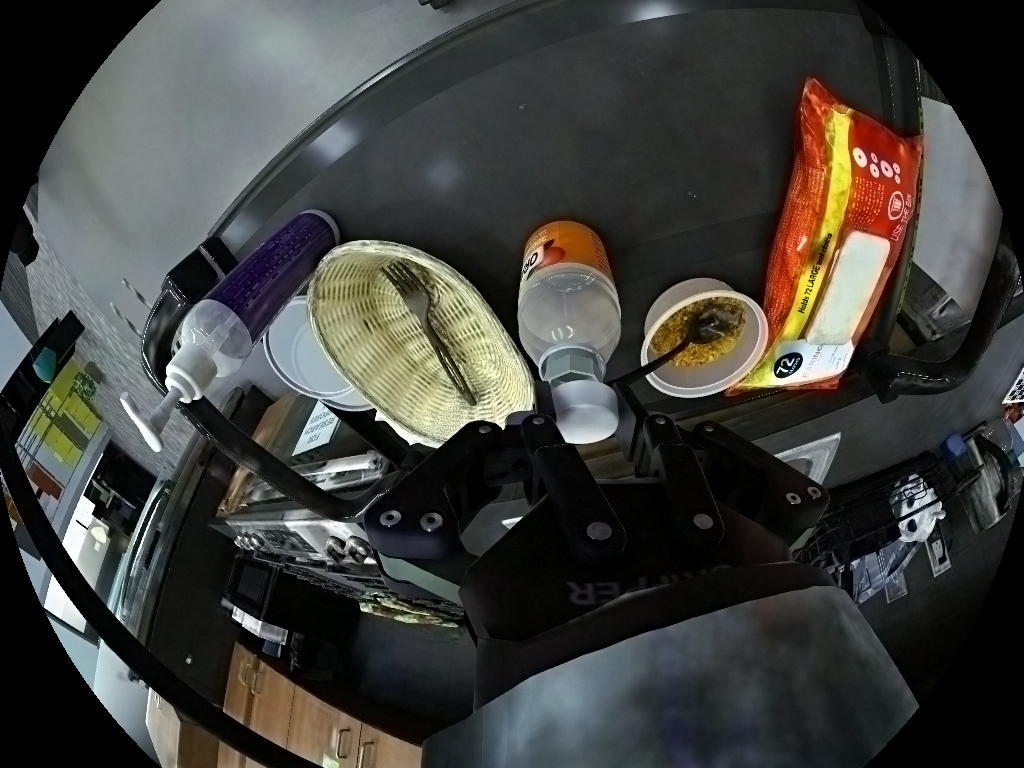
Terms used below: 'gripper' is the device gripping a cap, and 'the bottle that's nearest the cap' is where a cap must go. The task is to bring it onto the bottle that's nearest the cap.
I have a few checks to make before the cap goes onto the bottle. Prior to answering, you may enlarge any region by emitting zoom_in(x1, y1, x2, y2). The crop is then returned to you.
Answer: zoom_in(500, 320, 630, 450)
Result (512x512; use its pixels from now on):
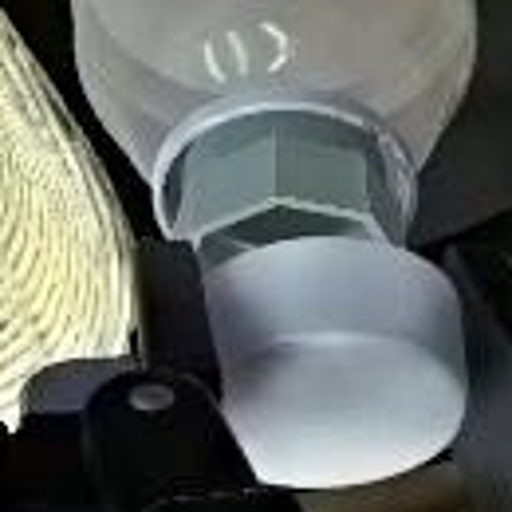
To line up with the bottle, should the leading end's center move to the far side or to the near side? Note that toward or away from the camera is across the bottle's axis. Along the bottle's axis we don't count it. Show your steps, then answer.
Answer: Leading end at [320, 322], bottle at [290, 282]
Gap along the axis ≈ 3.2 mm
Pushed straight on, it lands at [318, 302]
Its miss has a component of 22.4 px to the far side
Scale that way ≈ 5.51 px/mm
Offset = 22.4 / 5.51 = 4.1 mm
Answer: Near side
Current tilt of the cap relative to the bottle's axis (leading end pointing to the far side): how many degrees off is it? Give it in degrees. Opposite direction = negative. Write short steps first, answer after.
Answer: If it were straight, the cap would be seen about 50° from end-on
It's seen about 56° from end-on
Its back end leans 56 - 50 = 6° to the far side, so its leading end points to the near side
Answer: -6
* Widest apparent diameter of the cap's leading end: 282 px
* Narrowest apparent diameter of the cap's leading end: 161 px
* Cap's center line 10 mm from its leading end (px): [323, 393]
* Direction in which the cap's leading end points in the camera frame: [0.07, -0.79, 0.60]
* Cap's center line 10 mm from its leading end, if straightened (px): [325, 388]
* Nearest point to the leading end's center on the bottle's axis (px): [291, 302]
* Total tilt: 6 degrees
